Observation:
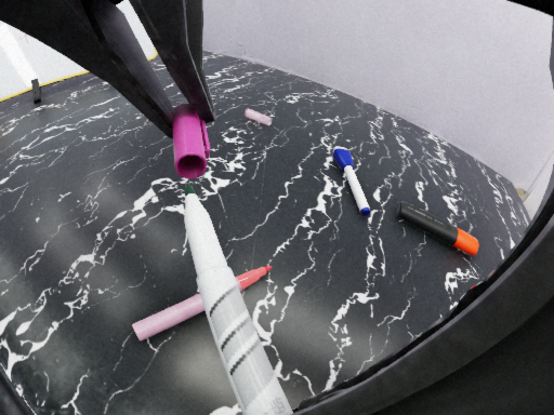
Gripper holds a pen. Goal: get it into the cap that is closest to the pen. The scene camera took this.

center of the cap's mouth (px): (190, 166)
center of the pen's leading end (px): (187, 183)
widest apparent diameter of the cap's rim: 27 px
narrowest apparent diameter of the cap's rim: 22 px
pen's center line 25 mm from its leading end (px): (203, 242)
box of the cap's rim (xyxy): [177, 155, 204, 177]
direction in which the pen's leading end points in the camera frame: [-0.39, -0.72, 0.58]
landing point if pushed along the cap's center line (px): (187, 180)
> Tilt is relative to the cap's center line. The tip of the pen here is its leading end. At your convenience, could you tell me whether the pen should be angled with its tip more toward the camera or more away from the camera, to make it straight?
Away
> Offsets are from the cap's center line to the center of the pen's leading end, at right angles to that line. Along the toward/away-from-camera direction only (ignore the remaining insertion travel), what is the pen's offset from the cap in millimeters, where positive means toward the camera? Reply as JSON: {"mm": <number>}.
{"mm": -5.9}
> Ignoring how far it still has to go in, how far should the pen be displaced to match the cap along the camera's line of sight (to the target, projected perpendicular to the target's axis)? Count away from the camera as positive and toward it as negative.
-5.9 mm
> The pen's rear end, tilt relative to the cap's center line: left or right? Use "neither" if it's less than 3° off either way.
right
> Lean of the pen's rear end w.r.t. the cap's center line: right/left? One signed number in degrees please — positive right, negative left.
5
